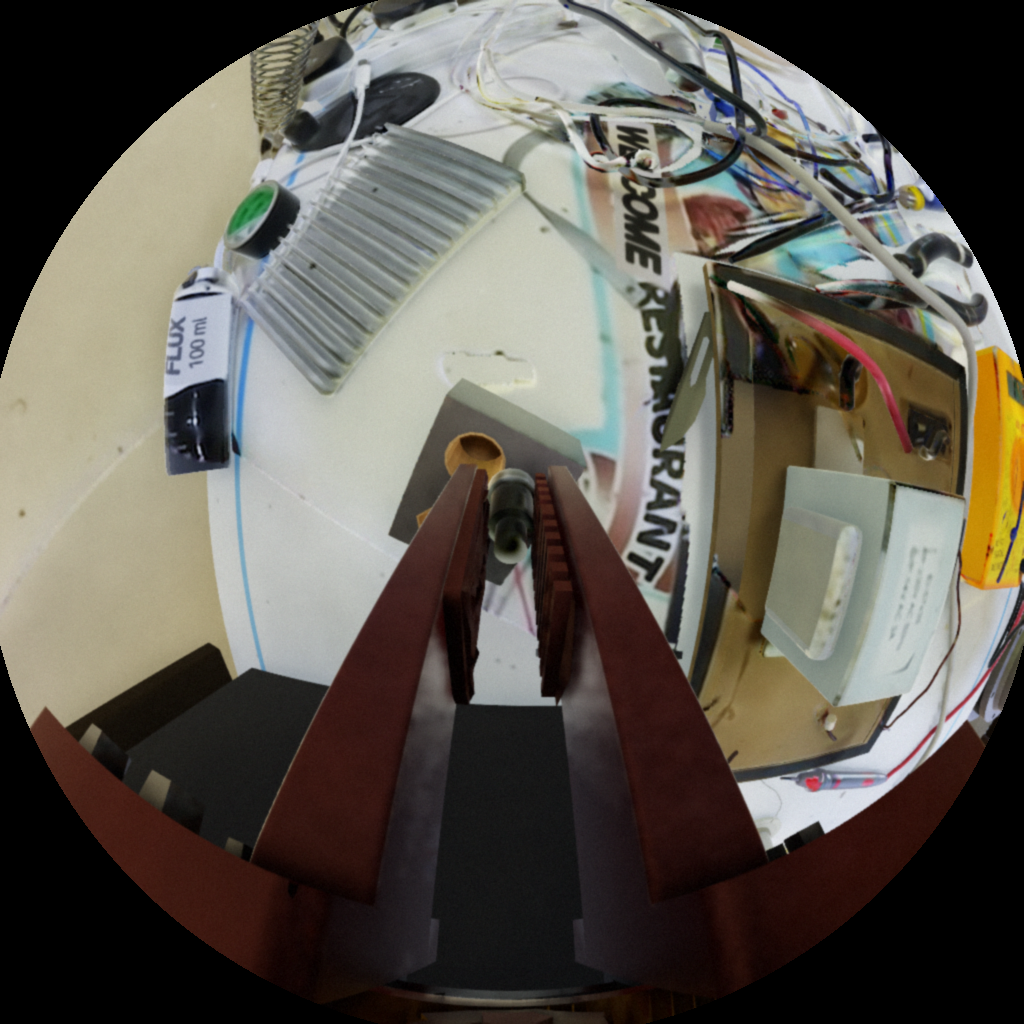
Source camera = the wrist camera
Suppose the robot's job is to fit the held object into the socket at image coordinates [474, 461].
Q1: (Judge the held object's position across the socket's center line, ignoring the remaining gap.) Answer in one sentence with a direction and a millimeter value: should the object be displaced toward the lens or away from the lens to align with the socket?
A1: It should be displaced 4 mm toward the lens.
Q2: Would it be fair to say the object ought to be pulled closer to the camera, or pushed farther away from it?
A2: pulled
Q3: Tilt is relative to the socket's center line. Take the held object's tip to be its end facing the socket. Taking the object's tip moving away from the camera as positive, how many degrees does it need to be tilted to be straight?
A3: -4°
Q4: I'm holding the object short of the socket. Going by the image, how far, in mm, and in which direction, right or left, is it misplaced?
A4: 11 mm, right
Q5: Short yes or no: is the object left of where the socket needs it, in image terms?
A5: No
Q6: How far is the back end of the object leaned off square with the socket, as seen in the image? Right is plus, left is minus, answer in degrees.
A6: 3°
